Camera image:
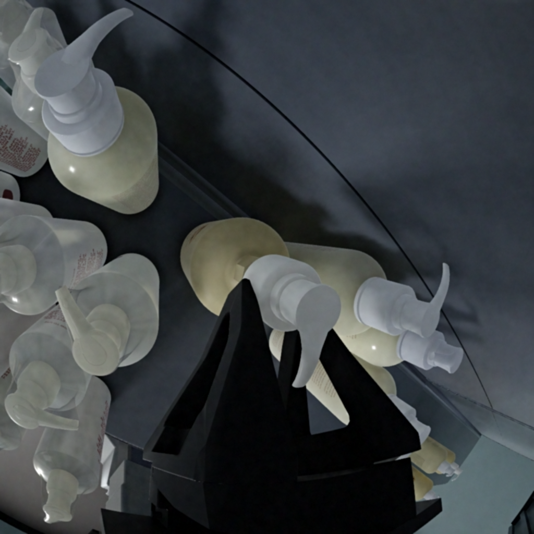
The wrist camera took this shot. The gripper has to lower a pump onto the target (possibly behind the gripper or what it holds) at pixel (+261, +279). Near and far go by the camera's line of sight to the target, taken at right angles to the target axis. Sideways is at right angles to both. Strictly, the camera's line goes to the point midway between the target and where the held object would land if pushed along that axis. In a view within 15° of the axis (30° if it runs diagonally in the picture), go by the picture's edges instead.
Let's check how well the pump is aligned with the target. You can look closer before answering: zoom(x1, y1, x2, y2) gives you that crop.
zoom(180, 170, 370, 360)
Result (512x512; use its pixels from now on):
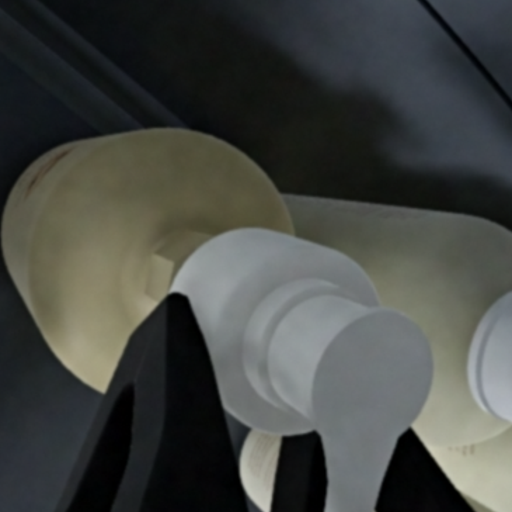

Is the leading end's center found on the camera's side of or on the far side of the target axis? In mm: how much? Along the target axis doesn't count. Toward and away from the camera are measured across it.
Camera's side, 5.7 mm

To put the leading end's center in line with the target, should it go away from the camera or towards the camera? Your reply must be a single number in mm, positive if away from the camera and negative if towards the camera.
5.7

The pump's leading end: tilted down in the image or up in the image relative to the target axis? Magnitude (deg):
Up, 1°

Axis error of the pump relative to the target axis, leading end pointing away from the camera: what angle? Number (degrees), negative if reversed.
0
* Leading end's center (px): (248, 314)
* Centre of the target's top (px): (219, 294)
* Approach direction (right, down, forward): [-0.38, -0.13, 0.92]
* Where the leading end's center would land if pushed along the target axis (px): (193, 287)
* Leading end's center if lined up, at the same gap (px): (277, 322)
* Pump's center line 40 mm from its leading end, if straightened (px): (379, 379)
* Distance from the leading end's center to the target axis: 5.8 mm
